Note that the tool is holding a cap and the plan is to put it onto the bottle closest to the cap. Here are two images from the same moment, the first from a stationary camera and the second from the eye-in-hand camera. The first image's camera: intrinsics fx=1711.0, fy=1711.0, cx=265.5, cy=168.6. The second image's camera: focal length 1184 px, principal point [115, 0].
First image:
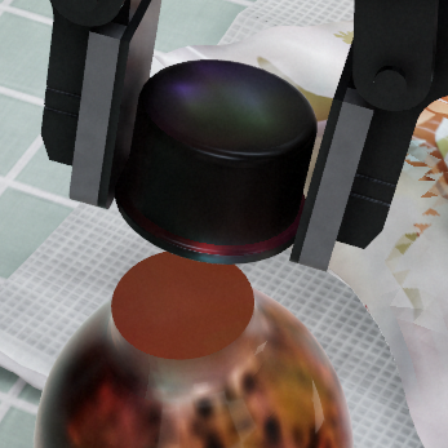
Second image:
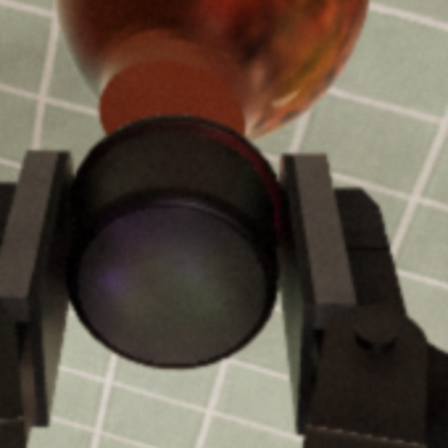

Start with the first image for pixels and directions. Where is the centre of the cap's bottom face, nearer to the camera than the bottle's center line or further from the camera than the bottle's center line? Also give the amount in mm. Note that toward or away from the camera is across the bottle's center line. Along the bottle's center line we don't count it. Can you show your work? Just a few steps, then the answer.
The first image: leading end at [210, 204], bottle at [182, 302]
The second image: leading end at [176, 208], bottle at [171, 120]
Let g be the gap along the axis, d the offset away from the first image's camera, and s the offset to the right in the first image
s ≈ 6.1 mm
In the first image it looks 16.6 mm out along the axis: 0.64 g + 0.77 d - 0.01 s = 16.6
In the second image it looks 13.0 mm out along the axis: 0.66 g - 0.64 d - 0.39 s = 13.0
Solving: g = 24.5 mm, d = 1.3 mm
Final answer: further, 1.3 mm

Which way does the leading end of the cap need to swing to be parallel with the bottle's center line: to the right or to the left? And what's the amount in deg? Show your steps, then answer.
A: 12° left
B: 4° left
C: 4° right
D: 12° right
Leading end at [210, 204]
20 mm back along its center line: [229, 108]
If it were straight, that would be at [205, 121]
The difference has a component of 24.5 px to the right
At about 6.03 px/mm, that's 24.5 / 6.03 = 4.1 mm
Its rear end leans asin(4.1 / 20) = 12° that way, so its leading end points to the left
Final answer: D

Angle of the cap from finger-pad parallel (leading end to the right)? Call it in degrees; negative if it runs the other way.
1

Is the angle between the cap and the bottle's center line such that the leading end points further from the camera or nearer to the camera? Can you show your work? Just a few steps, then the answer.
If it were straight, the cap would be seen about 43° from end-on
It's seen about 54° from end-on
Its rear end leans 54 - 43 = 11° further from the camera, so its leading end points nearer to the camera
Final answer: nearer
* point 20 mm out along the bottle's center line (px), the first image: [177, 229]
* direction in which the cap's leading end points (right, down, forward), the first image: [-0.17, 0.81, 0.57]
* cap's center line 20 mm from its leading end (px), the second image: [170, 283]
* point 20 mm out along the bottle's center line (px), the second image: [148, 199]
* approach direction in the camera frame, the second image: [0.22, -0.56, 0.80]
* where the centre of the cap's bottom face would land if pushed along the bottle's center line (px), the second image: [201, 110]
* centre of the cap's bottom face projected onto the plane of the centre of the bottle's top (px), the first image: [215, 294]

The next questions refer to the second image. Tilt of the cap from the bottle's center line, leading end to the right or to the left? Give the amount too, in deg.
left, 5°

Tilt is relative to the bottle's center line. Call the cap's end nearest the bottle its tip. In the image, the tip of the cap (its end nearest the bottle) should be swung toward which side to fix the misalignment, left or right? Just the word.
right
